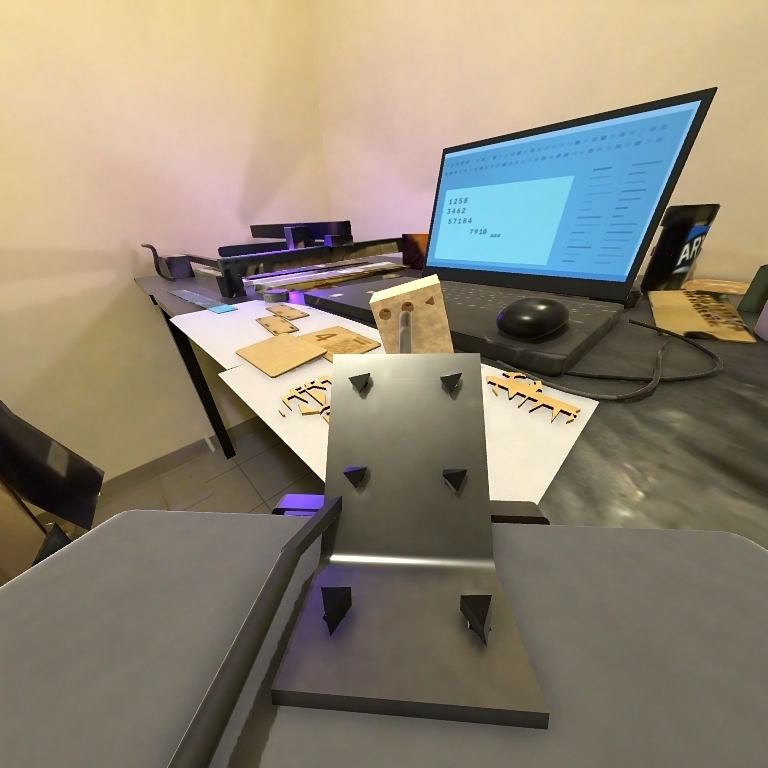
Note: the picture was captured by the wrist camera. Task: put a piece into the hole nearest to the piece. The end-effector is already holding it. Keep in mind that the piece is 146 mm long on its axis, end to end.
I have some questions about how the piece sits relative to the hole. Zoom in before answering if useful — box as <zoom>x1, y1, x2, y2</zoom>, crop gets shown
<zoom>370, 270, 470, 370</zoom>
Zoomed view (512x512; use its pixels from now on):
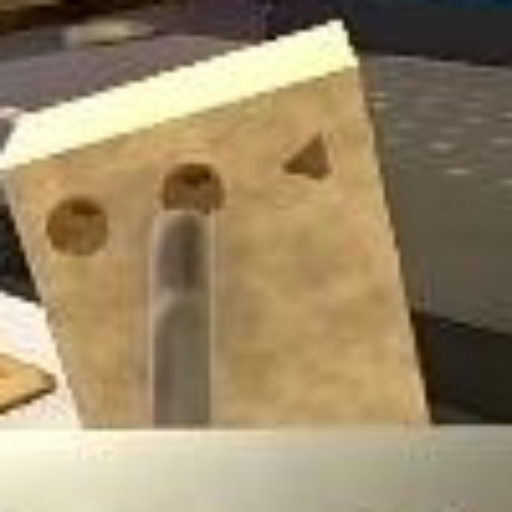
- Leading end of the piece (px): [181, 229]
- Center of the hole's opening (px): [192, 195]
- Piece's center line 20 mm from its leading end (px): [181, 345]
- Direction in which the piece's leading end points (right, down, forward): [0.04, -0.86, 0.51]
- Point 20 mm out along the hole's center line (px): [191, 237]
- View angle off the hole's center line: 15°
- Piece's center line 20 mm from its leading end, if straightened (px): [179, 277]
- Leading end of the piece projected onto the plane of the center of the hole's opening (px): [182, 202]

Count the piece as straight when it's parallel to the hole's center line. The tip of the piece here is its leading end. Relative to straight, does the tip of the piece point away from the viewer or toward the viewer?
toward

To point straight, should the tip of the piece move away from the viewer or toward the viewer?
away

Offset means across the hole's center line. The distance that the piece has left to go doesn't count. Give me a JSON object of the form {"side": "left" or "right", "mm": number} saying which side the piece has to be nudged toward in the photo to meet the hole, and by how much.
{"side": "right", "mm": 1.3}

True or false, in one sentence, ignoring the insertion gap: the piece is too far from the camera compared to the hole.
True, it is too far from the camera.

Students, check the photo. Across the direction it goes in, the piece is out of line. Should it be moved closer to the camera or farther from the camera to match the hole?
Closer

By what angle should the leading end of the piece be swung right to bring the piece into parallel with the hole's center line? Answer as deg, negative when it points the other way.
1
